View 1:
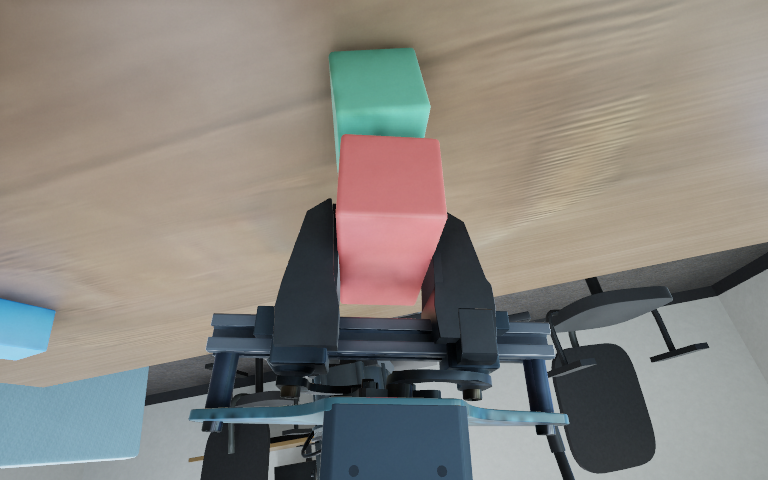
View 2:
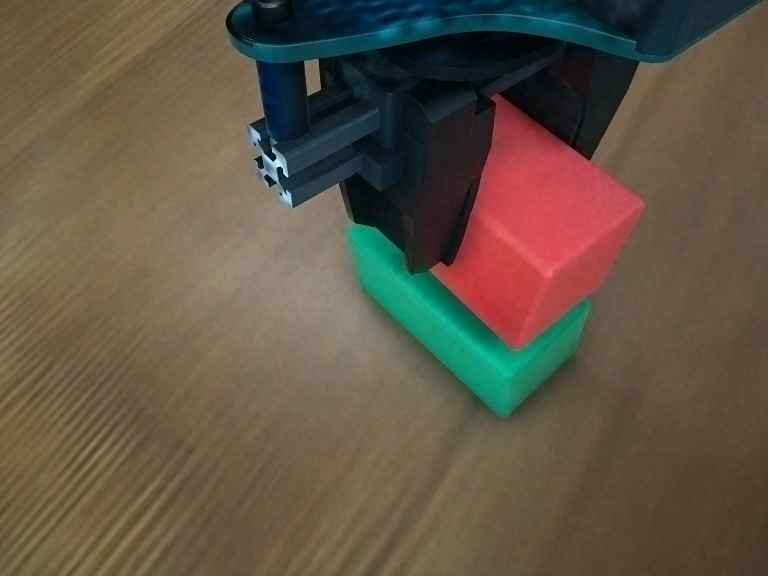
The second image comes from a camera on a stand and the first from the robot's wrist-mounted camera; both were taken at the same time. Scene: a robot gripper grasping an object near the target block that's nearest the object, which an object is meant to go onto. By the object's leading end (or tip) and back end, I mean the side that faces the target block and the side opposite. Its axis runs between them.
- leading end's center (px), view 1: [383, 197]
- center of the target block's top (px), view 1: [380, 171]
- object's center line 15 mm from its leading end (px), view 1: [383, 232]
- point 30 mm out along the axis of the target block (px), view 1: [393, 241]
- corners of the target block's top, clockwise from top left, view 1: [335, 113], [432, 106], [410, 211], [343, 218]
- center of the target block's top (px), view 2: [462, 263]
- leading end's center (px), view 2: [465, 235]
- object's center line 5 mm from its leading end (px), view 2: [468, 222]
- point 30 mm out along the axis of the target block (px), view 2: [461, 189]
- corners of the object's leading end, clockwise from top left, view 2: [340, 189], [426, 140], [601, 286], [515, 355]
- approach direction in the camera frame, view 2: [0.10, 0.51, 0.85]
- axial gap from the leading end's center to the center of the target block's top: 12 mm
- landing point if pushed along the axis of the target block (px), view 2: [465, 262]
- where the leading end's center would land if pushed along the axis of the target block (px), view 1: [378, 170]
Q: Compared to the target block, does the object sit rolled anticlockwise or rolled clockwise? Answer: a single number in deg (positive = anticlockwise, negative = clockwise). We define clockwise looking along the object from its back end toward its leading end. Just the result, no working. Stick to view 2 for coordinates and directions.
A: -1
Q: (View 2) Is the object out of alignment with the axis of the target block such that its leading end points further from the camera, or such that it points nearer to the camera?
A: nearer
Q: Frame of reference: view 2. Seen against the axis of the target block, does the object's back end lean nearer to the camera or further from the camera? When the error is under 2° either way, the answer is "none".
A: further
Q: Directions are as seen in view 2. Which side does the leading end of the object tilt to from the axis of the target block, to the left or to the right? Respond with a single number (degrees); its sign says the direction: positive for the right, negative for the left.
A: -8
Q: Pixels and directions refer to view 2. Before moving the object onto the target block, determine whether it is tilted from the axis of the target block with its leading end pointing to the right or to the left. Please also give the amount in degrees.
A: 8° left
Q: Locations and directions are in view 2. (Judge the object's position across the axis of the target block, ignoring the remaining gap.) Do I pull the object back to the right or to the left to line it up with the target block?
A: left
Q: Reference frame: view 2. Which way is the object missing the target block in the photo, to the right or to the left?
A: It's missing it to the right.
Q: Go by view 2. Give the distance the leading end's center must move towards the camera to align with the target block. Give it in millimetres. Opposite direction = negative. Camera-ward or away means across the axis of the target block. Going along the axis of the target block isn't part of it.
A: 0
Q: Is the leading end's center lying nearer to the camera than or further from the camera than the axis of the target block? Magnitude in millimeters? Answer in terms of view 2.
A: 0 mm
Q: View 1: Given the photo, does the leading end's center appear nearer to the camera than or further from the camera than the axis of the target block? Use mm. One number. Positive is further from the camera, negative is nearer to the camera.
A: -1
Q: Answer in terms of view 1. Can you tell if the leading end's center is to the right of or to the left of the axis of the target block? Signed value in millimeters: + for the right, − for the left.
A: -1
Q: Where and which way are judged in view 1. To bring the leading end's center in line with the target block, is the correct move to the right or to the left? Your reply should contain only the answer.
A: right
